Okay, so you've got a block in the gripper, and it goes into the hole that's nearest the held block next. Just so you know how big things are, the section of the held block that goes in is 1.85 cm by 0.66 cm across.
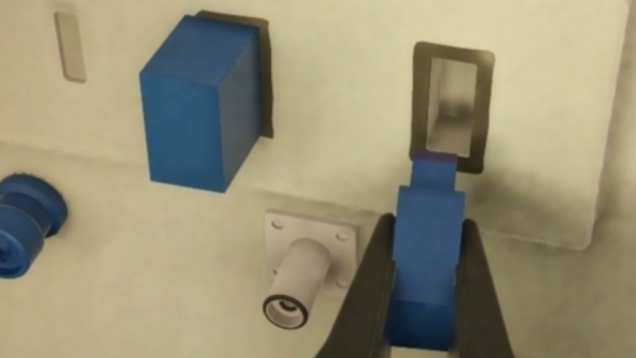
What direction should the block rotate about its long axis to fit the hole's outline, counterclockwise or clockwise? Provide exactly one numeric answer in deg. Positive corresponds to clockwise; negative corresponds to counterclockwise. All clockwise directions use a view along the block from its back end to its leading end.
-2
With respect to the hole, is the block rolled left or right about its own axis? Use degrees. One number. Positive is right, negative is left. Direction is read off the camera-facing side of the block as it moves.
2
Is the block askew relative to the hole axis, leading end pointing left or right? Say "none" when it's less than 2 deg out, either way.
left
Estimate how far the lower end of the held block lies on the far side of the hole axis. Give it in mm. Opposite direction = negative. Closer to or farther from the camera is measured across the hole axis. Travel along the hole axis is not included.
10
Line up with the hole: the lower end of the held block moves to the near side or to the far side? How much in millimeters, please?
near side, 10 mm
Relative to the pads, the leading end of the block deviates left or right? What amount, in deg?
right, 1 deg
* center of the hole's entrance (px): (450, 110)
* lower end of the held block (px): (431, 195)
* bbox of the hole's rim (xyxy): [424, 56, 477, 162]
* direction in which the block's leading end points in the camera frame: [0.06, -0.58, 0.81]
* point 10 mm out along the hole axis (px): (436, 150)
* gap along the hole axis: 9 mm
